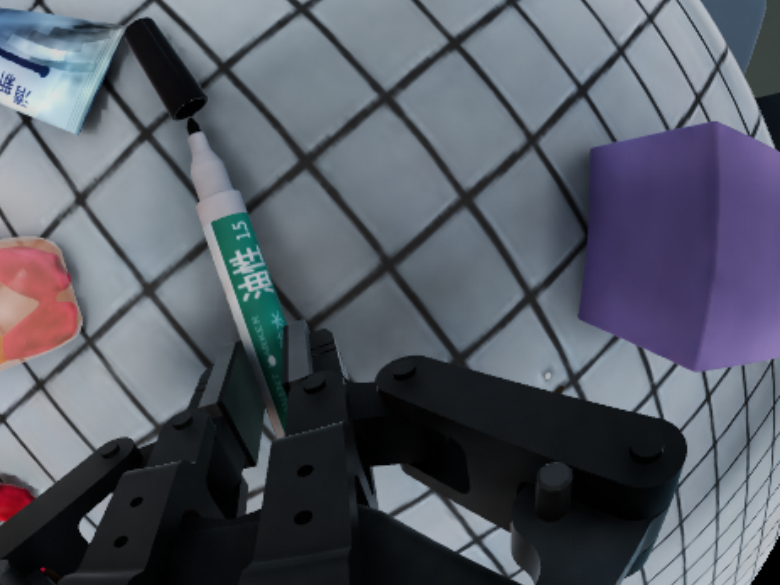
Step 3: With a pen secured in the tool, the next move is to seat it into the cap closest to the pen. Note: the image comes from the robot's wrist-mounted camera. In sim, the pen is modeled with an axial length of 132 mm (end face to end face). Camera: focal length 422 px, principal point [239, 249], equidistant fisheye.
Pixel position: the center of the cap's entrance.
[190, 108]

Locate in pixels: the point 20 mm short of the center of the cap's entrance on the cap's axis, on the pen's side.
[219, 154]

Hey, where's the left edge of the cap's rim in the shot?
[176, 117]

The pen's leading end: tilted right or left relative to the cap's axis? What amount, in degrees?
Right, 11°

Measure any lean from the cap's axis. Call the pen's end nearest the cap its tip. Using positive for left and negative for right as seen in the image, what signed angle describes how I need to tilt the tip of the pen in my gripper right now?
11°

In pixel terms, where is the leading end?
[190, 119]

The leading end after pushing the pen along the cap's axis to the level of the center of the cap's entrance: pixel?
[184, 110]

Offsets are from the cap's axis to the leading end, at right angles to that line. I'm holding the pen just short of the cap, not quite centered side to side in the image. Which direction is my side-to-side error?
Leftward.

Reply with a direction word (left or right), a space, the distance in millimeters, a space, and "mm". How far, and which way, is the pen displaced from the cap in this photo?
left 2.1 mm

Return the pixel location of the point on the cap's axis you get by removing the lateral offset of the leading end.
[196, 117]

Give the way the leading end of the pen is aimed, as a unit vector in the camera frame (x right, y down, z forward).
[-0.33, -0.93, 0.16]

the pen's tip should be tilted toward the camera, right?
yes

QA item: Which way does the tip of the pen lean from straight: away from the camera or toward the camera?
The tip leans 9° away from the camera.

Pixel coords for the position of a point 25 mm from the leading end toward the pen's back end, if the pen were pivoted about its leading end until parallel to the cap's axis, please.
[227, 177]

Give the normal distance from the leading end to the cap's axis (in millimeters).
3.0 mm
